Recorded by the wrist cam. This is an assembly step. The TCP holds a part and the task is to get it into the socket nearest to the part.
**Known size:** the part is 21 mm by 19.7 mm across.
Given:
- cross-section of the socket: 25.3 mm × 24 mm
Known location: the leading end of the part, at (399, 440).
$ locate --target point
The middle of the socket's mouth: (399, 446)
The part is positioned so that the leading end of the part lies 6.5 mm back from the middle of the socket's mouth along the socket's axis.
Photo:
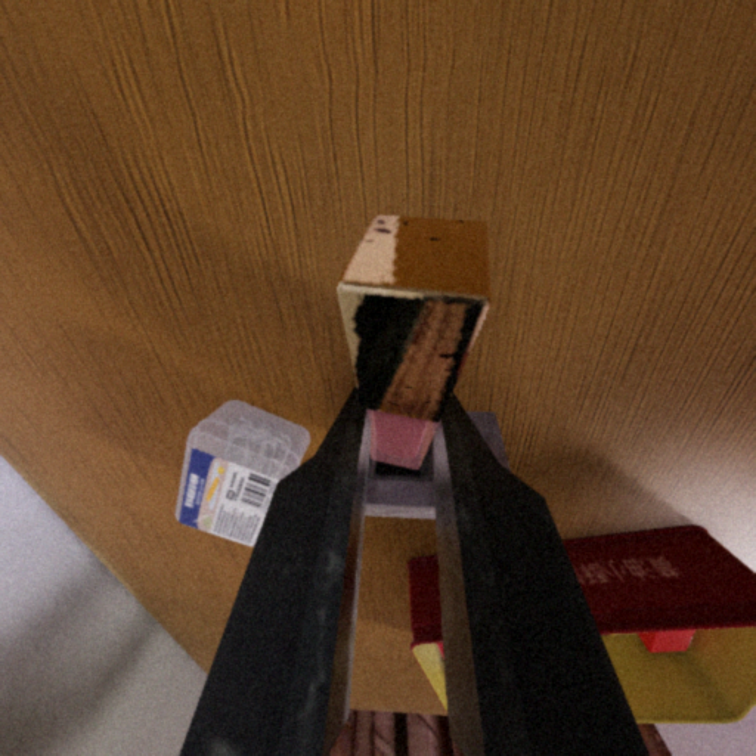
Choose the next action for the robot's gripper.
Twist the part 10 degrees anticlockwise, as seen from its back end. Then guide it straight in.

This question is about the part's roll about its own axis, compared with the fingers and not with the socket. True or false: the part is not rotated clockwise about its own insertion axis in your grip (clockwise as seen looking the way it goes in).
False
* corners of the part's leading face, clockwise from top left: (381, 414), (425, 422), (418, 471), (370, 460)
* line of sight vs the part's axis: 20 degrees
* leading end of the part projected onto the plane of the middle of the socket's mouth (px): (398, 445)
